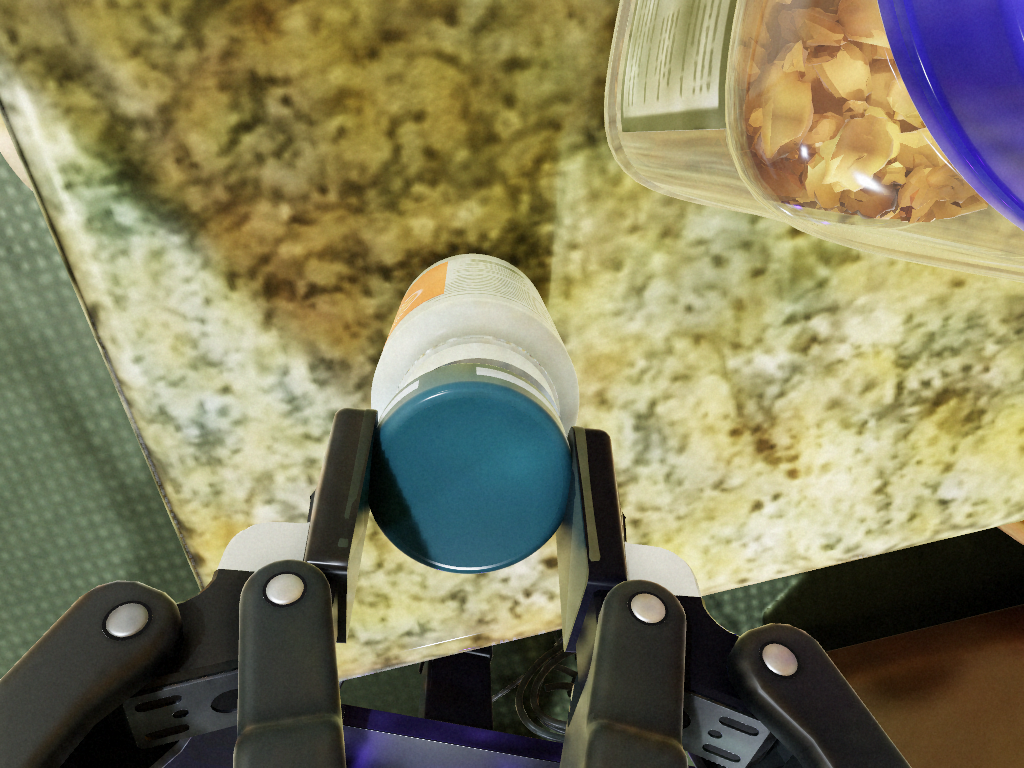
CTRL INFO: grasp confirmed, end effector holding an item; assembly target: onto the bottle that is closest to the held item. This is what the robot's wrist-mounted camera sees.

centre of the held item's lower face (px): (469, 455)
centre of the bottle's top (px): (477, 440)
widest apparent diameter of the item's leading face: 194 px
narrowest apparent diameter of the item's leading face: 178 px
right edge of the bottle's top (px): (563, 437)
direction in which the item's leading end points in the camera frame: [-0.06, -0.31, 0.95]
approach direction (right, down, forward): [-0.06, -0.31, 0.95]
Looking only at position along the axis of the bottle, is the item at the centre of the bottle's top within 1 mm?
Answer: no
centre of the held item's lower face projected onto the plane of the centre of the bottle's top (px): (469, 438)
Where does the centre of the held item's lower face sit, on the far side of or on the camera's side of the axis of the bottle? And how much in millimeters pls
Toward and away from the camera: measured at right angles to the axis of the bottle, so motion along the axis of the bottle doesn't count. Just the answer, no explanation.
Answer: camera's side, 0.5 mm
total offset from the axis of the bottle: 1.8 mm
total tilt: 0°
